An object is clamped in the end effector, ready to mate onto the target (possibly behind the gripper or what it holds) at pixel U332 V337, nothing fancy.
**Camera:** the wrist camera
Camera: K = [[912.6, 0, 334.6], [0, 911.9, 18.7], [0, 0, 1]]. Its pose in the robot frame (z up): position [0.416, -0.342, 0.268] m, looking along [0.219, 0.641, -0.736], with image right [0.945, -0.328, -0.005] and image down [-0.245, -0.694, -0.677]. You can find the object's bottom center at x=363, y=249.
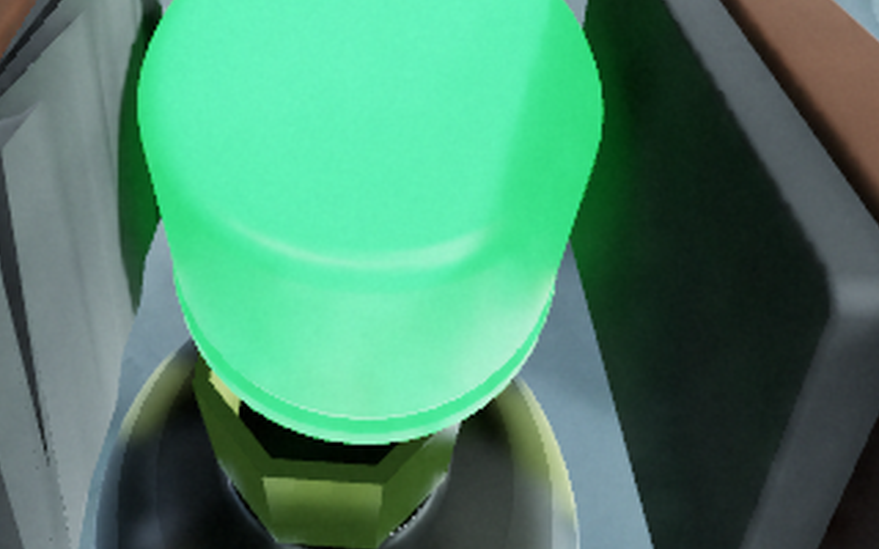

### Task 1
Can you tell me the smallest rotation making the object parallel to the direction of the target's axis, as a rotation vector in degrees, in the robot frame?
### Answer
[-2, 1, 0]

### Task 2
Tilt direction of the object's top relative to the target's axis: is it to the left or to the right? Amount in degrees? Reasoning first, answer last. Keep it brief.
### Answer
Bottom at x=363, y=249
20 mm back along its center line: x=367, y=107
If it were straight, that would be at x=368, y=99
The difference has a component of 1.0 px to the left
At about 15.3 px/mm, that's 1.0 / 15.3 = 0.1 mm
Its top leans asin(0.1 / 20) = 0° that way
Final answer: 0 degrees

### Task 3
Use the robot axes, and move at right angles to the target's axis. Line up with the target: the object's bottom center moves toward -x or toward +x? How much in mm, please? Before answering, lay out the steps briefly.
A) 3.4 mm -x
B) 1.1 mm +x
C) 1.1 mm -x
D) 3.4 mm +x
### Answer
Move to the right ≈ -2.5 mm, along [0.94, -0.35, 0.00]
Move further from the camera ≈ -3.0 mm, along [0.35, 0.94, 0.00]
x: -2.5 × 0.94 + -3.0 × 0.35 = -3.4 mm
Final answer: A

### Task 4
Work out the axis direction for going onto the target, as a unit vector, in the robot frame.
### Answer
[0.00, 0.00, -1.00]

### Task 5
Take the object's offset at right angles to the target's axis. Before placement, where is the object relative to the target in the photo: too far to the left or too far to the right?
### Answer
It's too far to the right.

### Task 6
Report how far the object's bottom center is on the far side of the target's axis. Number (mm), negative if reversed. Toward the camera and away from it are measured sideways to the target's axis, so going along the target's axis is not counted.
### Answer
3.0

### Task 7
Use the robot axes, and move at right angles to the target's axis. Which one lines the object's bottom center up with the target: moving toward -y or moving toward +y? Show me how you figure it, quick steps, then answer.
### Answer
Move to the right ≈ -2.5 mm, along [0.94, -0.35, 0.00]
Move further from the camera ≈ -3.0 mm, along [0.35, 0.94, 0.00]
y: -2.5 × -0.35 + -3.0 × 0.94 = -1.9 mm
Final answer: -y

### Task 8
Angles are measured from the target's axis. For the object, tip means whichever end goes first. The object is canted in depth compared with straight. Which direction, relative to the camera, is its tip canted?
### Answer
Away from the camera

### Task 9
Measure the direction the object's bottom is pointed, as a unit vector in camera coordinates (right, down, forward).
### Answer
[0.01, 0.65, 0.76]

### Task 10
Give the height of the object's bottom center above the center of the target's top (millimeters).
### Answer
10.4 mm

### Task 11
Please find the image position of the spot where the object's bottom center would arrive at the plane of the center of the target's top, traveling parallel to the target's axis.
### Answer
x=361, y=305
